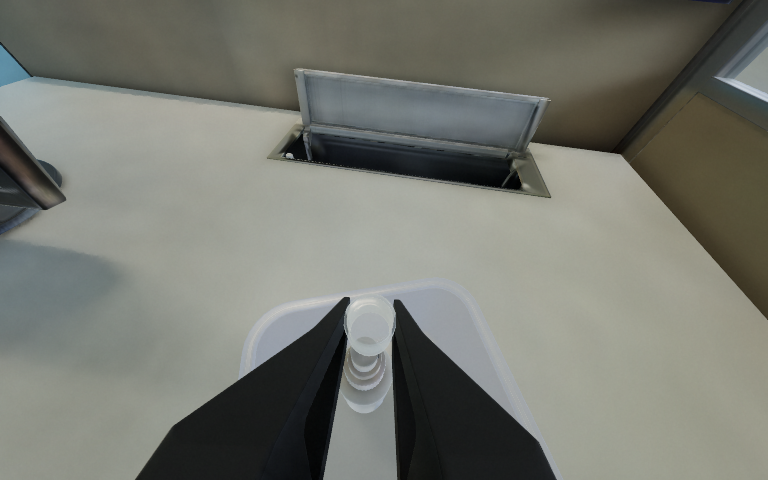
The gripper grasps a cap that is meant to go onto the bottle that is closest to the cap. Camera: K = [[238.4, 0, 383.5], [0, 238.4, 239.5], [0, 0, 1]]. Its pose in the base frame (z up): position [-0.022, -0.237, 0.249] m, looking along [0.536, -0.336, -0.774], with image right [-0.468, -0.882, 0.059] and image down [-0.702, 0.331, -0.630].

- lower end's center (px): (370, 332)
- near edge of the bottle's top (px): (364, 366)
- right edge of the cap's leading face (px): (391, 331)
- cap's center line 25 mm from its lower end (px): (370, 319)
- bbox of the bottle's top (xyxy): [350, 336, 378, 366]
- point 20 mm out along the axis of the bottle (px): (364, 337)
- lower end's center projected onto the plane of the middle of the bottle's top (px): (370, 333)
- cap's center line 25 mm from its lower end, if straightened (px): (370, 312)
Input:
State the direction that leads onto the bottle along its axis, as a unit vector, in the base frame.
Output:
[0.00, 0.00, -1.00]
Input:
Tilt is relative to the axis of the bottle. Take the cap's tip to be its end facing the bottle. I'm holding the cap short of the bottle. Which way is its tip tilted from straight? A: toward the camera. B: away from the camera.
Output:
B
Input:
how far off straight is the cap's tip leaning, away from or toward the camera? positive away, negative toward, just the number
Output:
+7°
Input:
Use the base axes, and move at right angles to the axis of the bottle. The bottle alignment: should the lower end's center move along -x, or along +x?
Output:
-x
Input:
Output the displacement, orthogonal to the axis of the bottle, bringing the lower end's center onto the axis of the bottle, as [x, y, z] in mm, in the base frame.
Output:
[-5.9, 5.8, 0.0]
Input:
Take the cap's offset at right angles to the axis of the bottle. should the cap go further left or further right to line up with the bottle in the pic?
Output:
further left
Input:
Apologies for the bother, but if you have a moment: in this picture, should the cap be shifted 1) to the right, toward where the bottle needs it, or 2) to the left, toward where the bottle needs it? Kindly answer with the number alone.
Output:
2
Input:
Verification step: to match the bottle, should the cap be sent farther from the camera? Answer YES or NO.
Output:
NO
